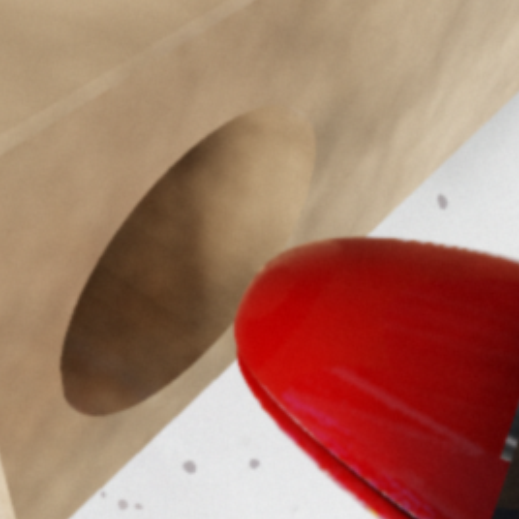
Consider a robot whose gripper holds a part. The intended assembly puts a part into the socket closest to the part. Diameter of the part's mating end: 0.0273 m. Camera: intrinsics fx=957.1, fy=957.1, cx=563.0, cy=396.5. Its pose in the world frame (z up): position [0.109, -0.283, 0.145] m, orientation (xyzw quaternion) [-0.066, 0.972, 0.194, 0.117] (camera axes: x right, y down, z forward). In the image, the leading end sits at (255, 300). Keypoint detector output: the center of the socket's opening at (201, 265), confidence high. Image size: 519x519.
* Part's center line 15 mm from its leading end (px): (416, 375)
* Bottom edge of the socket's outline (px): (89, 415)
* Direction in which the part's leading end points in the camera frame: [-0.90, -0.42, 0.10]
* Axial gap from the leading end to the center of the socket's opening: 5.5 mm
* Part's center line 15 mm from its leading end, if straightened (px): (404, 401)
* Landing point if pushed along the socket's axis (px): (201, 262)
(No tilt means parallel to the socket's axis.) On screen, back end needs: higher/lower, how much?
Lower, 9°
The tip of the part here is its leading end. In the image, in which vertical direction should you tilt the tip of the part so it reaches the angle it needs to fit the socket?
Up
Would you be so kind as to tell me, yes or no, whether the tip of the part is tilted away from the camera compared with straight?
Yes
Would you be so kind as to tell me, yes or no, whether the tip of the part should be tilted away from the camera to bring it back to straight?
No
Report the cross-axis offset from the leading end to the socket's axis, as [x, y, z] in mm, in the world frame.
[0.2, 0.3, -0.2]
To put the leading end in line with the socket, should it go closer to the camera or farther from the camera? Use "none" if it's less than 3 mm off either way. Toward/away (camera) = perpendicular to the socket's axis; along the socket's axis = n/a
none
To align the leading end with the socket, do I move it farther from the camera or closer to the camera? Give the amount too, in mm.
0.4 mm farther
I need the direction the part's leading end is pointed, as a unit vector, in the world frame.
[0.96, -0.27, -0.01]
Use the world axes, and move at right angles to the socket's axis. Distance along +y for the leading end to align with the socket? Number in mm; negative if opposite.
+0.3
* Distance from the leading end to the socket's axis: 0.4 mm
